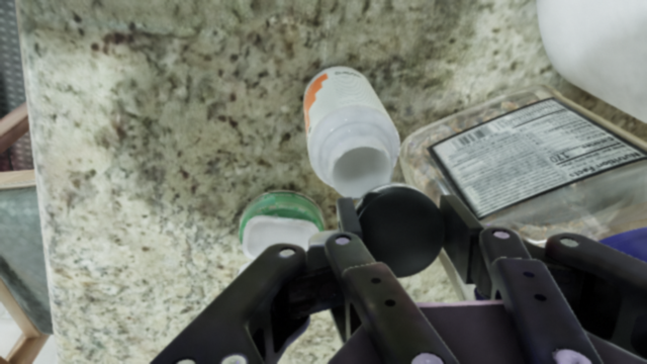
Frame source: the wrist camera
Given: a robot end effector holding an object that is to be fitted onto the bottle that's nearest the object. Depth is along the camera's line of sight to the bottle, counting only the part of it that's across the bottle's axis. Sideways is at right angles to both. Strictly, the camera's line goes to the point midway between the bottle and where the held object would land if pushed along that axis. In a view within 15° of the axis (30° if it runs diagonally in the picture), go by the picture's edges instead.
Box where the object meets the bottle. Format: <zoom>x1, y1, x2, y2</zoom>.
<zoom>270, 90, 470, 290</zoom>
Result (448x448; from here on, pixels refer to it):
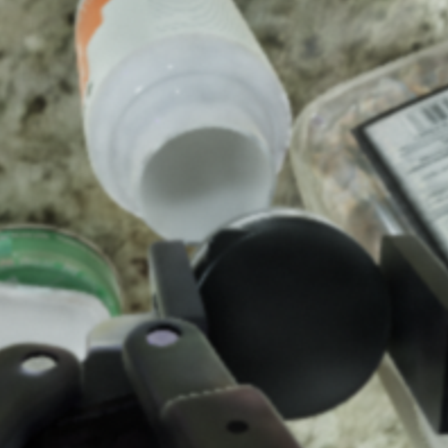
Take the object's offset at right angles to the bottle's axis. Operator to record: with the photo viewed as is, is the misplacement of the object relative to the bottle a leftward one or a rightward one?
Rightward
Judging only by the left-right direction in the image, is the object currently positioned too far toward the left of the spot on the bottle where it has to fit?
No
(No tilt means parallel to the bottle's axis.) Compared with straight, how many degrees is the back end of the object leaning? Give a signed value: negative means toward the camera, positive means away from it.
-24°
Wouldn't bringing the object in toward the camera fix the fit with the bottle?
Yes
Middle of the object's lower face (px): [275, 303]
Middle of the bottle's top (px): [205, 186]
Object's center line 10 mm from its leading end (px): [283, 317]
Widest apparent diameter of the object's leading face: 197 px
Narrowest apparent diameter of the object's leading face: 188 px
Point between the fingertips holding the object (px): [276, 284]
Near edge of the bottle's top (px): [183, 126]
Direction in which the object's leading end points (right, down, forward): [0.02, -0.16, 0.99]
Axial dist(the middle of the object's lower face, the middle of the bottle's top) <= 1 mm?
No
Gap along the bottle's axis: 24 mm
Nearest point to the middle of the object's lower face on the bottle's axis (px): [226, 250]
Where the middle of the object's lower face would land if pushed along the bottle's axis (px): [250, 236]
